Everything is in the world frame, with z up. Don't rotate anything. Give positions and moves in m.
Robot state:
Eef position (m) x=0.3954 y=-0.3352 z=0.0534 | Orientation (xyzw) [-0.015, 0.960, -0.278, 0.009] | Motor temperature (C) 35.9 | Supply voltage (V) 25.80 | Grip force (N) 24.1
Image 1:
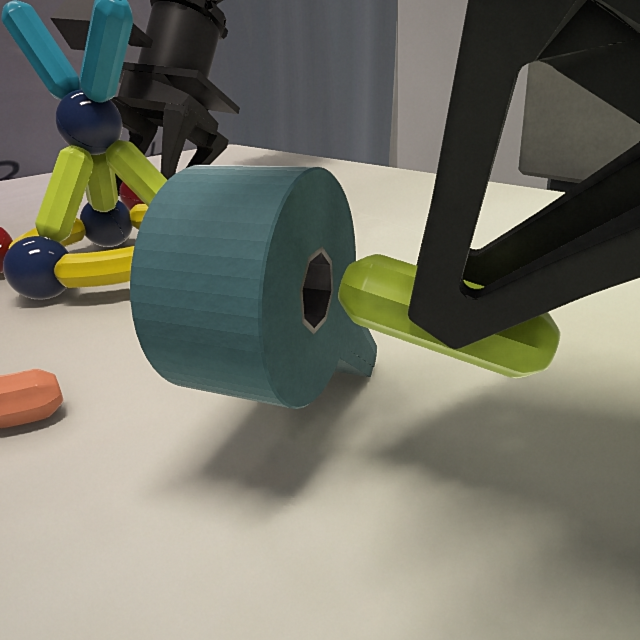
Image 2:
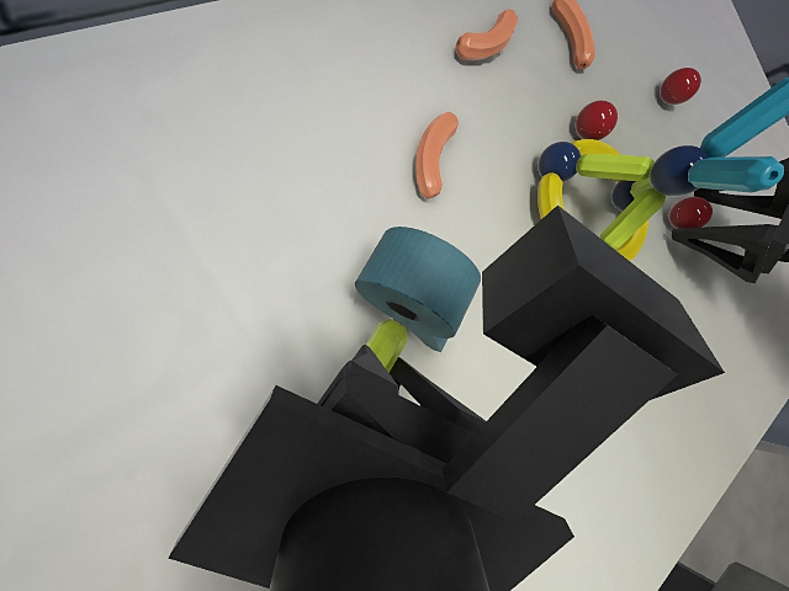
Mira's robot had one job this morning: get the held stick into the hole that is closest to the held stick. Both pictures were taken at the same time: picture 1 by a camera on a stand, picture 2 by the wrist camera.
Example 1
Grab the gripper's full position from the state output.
x=0.3954 y=-0.3352 z=0.0534
